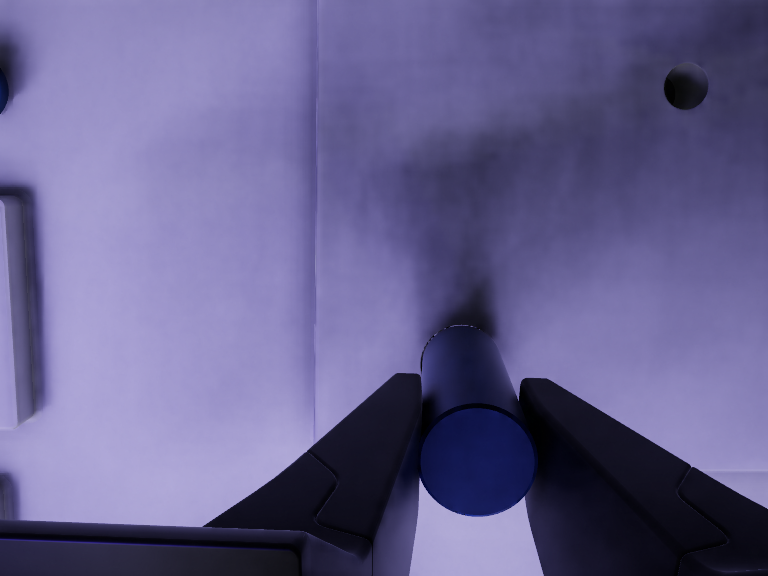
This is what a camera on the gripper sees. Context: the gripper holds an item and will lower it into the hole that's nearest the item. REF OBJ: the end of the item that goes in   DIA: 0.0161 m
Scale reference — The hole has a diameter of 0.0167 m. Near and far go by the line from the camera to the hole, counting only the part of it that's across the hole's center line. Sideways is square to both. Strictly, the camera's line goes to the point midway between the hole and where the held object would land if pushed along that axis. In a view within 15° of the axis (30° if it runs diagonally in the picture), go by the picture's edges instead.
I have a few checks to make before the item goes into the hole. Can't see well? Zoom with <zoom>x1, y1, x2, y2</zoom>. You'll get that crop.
<zoom>360, 240, 610, 490</zoom>
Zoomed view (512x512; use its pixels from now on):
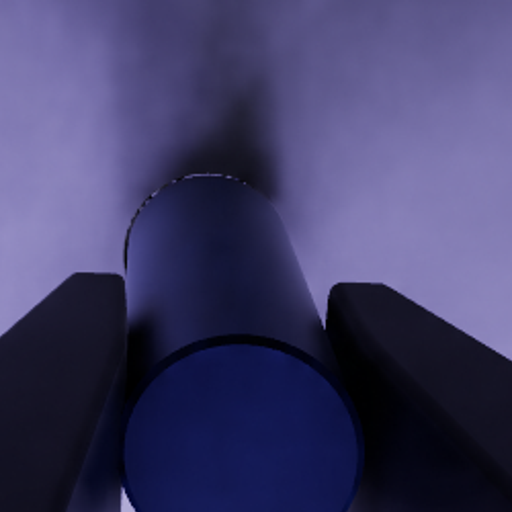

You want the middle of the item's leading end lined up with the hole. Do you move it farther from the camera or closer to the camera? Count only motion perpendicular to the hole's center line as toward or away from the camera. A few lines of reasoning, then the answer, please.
Leading end at (208, 252), hole at (205, 253)
Gap along the axis ≈ 4.8 mm
Pushed straight in, it lands at (200, 240)
Its miss has a component of 14.3 px closer to the camera
Scale that way ≈ 9.29 px/mm
Offset = 14.3 / 9.29 = 1.5 mm
Final answer: farther

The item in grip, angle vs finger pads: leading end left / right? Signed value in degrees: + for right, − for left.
2

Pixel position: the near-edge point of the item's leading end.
(166, 184)

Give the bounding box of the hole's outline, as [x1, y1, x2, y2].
[124, 175, 285, 331]

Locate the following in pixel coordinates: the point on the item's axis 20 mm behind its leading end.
(218, 314)

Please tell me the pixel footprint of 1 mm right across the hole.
9.6

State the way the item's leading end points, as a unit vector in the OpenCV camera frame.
[0.07, -0.16, 0.99]

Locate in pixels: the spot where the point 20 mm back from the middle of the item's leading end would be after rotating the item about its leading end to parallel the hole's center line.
(246, 313)

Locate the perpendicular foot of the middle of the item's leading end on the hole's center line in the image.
(213, 266)

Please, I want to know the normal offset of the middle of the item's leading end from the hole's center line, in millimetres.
1.6
